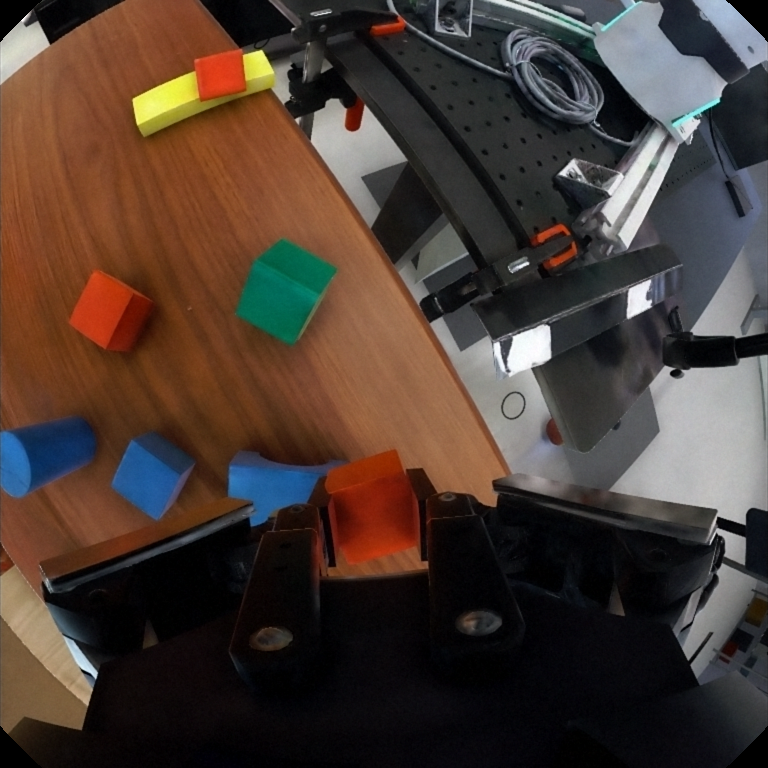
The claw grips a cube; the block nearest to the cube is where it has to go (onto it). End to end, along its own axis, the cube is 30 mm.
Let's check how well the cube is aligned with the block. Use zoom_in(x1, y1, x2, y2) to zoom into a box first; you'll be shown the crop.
zoom_in(100, 270, 540, 710)
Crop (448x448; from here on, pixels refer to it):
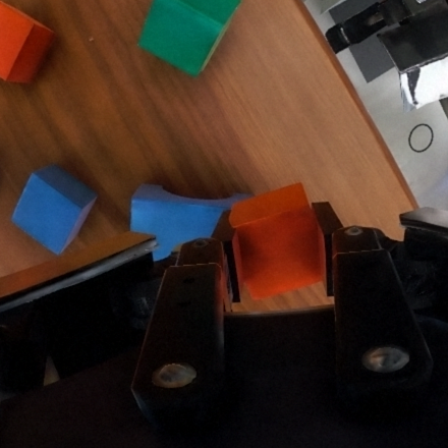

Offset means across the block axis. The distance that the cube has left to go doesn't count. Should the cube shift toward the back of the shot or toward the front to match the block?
Toward the back

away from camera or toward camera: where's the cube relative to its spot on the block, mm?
toward camera, 2 mm

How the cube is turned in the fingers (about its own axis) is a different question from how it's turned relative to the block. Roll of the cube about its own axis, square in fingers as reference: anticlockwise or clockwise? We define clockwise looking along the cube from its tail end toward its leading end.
anticlockwise

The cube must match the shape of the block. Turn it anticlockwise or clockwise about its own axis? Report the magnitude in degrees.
clockwise, 25°

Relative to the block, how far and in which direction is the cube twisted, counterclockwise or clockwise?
It's twisted 25° counterclockwise.

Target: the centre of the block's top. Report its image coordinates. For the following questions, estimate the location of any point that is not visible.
[196, 235]

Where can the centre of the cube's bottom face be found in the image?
[277, 224]

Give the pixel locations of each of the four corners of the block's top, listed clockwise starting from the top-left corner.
[130, 196], [266, 209], [259, 268], [129, 257]

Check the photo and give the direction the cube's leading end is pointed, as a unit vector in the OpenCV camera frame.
[-0.04, -0.05, 1.00]

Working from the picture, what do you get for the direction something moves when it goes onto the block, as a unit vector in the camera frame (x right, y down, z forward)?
[-0.24, -0.03, 0.97]

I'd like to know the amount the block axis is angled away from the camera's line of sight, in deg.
21°

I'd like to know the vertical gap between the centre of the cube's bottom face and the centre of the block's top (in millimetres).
16 mm

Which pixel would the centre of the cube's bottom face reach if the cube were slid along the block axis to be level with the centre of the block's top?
[270, 212]

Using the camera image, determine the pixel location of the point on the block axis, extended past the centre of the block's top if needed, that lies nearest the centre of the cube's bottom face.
[195, 249]
